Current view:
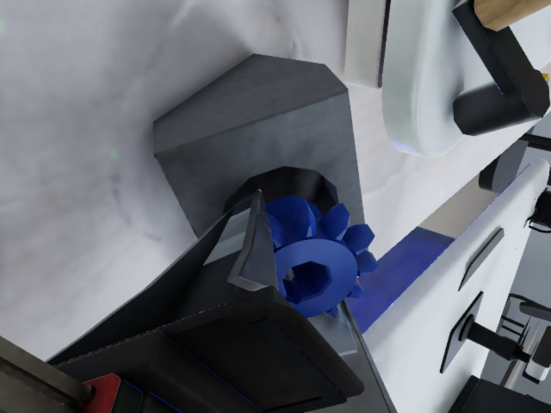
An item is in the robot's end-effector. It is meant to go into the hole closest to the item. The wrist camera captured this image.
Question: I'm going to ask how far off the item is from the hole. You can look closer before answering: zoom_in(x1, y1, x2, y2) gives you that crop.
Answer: zoom_in(140, 120, 360, 340)
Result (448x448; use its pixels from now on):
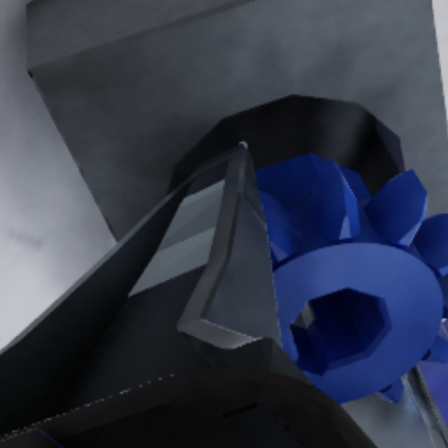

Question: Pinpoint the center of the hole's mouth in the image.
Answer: (287, 202)

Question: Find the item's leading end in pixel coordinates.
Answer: (296, 217)

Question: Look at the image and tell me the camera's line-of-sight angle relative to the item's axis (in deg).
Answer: 38°

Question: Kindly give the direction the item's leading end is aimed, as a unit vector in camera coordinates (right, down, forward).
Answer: [-0.20, -0.54, 0.82]

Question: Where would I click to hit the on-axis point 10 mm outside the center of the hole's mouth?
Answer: (301, 238)

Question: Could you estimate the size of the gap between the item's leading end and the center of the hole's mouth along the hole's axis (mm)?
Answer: 2.0 mm

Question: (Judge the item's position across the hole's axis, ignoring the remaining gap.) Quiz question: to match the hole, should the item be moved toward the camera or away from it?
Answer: Toward it

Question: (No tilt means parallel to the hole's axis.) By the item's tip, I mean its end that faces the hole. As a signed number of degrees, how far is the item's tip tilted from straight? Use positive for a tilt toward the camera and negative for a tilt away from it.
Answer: -5°

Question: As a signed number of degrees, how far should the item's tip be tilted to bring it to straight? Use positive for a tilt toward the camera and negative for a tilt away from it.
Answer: +5°
